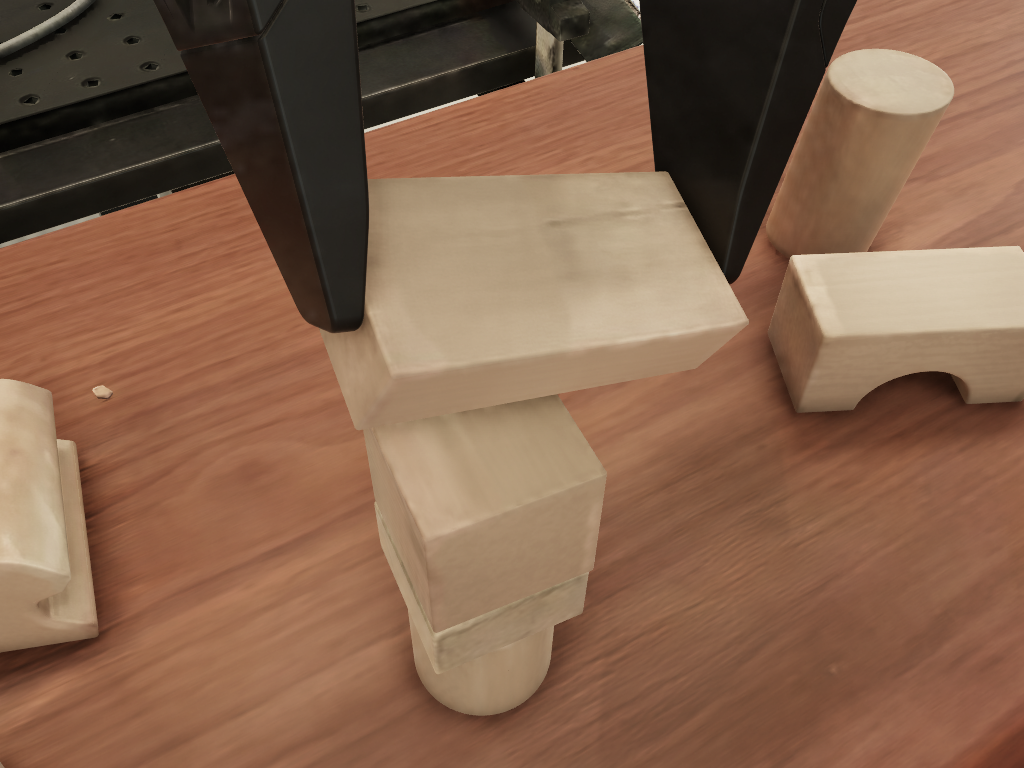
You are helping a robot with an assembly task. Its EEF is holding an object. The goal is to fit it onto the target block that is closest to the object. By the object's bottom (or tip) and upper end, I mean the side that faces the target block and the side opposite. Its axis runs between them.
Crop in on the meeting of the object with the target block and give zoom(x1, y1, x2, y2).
zoom(150, 60, 760, 670)
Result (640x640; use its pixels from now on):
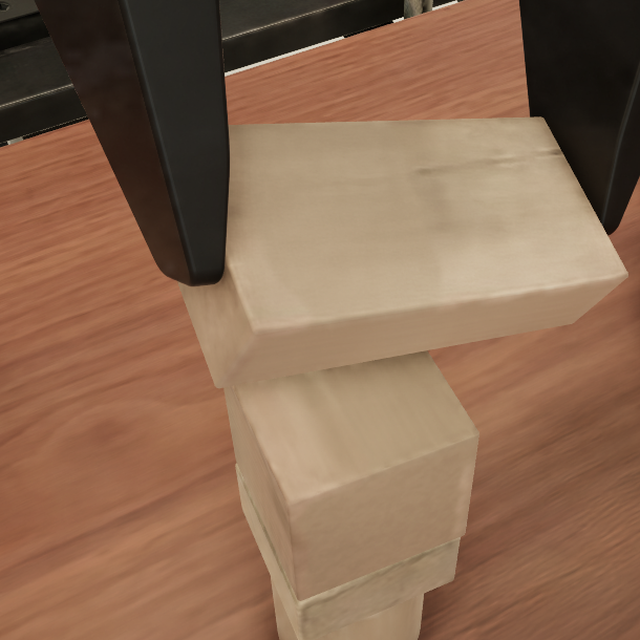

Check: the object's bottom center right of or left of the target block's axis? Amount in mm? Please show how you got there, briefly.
Bottom at (376, 265), target block at (346, 390)
Gap along the axis ≈ 15.5 mm
Pushed straight on, it lands at (374, 337)
Its miss has a component of 28.9 px right
Scale that way ≈ 6.65 px/mm
Offset = 28.9 / 6.65 = 4.3 mm
=> Right, 4.3 mm

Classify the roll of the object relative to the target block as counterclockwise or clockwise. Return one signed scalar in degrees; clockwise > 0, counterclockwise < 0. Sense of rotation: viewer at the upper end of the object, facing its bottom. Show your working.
Across its bottom, its midline runs from (339, 182) to (415, 353)
Matched to the target block, that would run from (340, 182) to (414, 354)
So it's rolled about 1° counterclockwise
=> -1

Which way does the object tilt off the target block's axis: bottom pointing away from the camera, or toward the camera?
Away

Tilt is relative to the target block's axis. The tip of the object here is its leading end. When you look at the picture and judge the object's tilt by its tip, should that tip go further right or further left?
The tip should go further right.

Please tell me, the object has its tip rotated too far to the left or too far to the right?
Too far to the left.

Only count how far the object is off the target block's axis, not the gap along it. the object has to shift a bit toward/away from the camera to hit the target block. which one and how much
toward, 10.5 mm

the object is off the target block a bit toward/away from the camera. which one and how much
away, 10.5 mm

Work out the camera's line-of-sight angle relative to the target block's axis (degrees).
39°

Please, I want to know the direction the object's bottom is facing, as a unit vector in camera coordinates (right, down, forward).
[-0.43, 0.48, 0.76]

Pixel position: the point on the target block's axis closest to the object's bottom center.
(344, 319)
